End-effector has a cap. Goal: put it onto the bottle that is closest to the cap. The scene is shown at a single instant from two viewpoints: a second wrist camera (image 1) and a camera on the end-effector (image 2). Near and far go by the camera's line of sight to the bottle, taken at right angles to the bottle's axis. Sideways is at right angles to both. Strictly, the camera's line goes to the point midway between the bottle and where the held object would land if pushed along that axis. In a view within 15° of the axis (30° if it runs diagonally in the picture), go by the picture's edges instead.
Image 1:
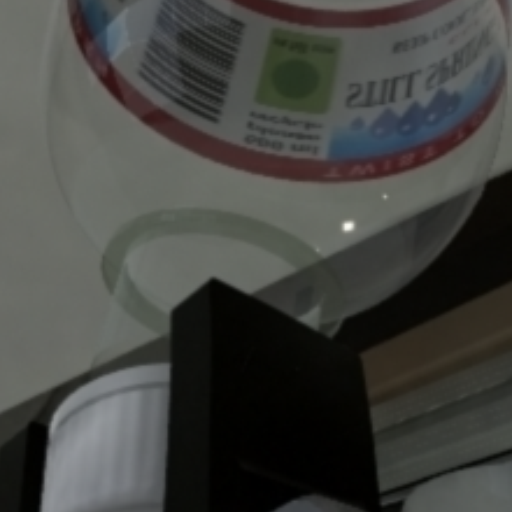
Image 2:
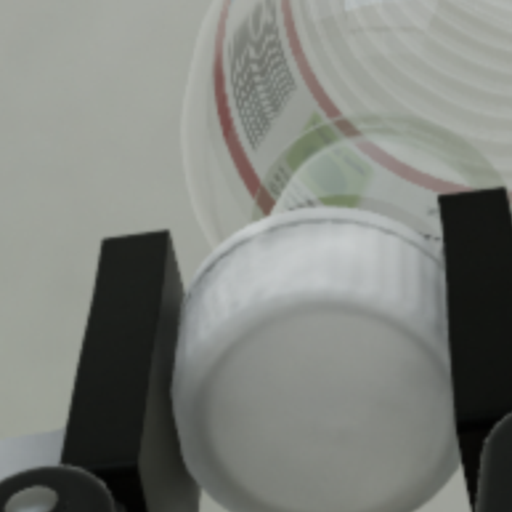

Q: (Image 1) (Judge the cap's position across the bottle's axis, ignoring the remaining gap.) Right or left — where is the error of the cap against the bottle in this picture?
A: Left
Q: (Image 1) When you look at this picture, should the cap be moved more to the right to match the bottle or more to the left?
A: right
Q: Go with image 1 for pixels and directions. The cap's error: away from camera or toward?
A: Away from the camera.
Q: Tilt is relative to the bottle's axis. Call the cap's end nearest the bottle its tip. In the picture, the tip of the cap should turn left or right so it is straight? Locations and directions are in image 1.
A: right
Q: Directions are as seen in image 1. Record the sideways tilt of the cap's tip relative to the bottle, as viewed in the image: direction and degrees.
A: Left, 10°
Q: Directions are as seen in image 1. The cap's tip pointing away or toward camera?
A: away
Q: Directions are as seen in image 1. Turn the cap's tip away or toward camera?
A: toward
